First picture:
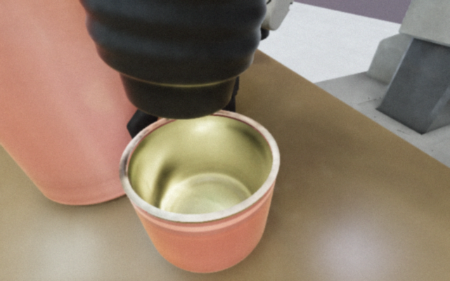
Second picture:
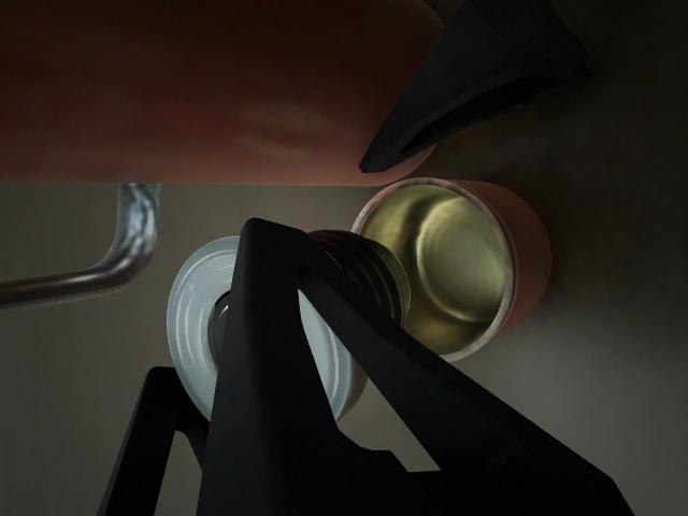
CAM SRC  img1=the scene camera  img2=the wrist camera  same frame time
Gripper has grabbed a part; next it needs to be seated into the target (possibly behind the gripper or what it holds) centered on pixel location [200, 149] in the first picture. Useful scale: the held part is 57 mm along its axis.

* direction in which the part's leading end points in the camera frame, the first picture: [-0.12, 0.74, 0.67]
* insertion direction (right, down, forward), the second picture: [0.58, -0.10, 0.81]
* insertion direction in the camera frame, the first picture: [0.02, 0.77, 0.64]
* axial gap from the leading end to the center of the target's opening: 28.6 mm
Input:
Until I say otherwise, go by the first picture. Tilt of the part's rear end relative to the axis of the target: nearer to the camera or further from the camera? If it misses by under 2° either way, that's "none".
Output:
nearer
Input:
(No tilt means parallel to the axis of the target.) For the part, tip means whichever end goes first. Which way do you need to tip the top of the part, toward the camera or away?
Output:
away
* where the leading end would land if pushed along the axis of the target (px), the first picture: x=191, y=156
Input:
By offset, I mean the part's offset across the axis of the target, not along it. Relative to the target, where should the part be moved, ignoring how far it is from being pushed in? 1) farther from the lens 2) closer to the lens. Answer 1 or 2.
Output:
1
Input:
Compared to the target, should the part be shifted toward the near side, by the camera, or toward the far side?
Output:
Toward the far side, 3.0 mm.
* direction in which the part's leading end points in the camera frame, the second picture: [0.49, -0.20, 0.85]
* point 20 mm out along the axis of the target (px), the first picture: x=195, y=107
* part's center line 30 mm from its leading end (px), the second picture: x=310, y=315
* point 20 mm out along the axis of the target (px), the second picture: x=390, y=279
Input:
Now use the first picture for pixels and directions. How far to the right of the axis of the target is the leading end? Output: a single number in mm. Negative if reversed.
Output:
-4.2
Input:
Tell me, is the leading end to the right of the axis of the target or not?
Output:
no
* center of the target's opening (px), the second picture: x=421, y=271
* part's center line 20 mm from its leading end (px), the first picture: x=179, y=21
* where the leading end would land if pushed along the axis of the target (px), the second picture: x=409, y=276
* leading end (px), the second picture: x=363, y=288
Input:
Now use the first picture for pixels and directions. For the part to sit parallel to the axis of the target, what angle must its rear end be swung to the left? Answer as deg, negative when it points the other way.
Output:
+7
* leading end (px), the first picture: x=180, y=90
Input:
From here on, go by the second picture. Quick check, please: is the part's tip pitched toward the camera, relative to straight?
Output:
No
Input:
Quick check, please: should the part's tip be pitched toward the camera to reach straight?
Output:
Yes
